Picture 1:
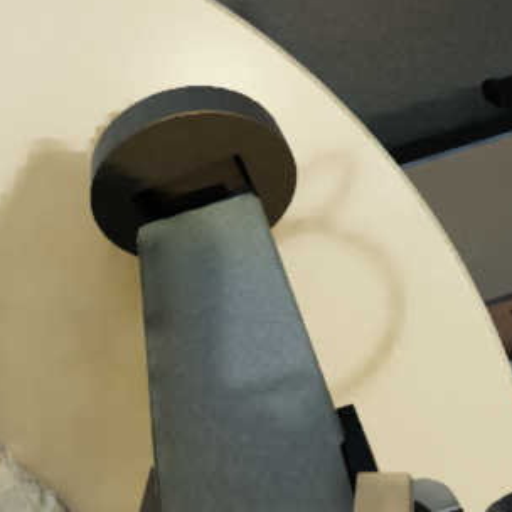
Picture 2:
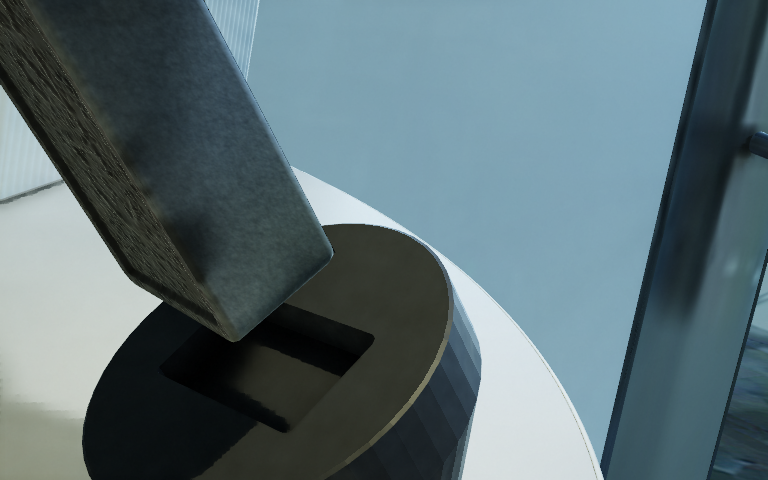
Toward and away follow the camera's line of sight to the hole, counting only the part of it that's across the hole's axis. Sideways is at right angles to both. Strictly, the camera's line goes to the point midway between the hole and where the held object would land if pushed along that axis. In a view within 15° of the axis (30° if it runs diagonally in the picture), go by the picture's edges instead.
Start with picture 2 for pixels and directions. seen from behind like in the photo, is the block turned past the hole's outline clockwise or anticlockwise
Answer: clockwise
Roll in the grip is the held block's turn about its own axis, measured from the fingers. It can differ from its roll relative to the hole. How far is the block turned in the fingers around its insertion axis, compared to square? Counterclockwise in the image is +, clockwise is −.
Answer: -5°
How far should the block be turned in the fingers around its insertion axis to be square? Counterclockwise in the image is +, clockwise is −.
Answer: 5°
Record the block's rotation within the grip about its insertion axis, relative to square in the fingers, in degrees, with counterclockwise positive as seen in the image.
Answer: -5°
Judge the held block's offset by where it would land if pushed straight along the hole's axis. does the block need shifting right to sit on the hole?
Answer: no
